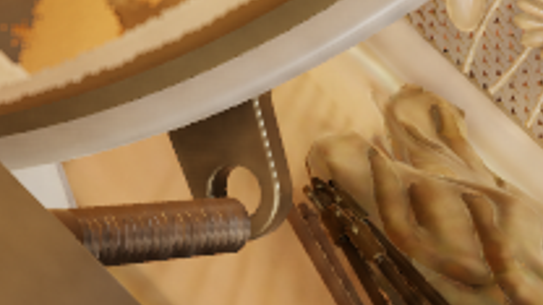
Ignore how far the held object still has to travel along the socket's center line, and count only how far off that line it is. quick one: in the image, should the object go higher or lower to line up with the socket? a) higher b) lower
a
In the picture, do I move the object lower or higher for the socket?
Move it higher in the picture.
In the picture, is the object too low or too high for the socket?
It's too low in the picture.
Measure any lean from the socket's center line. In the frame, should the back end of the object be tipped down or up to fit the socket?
down
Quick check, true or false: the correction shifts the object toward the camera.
False
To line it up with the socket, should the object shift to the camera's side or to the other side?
the other side
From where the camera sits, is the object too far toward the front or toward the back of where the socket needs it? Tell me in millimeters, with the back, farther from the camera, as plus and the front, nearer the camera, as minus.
-5 mm
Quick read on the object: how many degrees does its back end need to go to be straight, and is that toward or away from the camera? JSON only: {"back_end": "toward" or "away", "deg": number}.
{"back_end": "toward", "deg": 13}
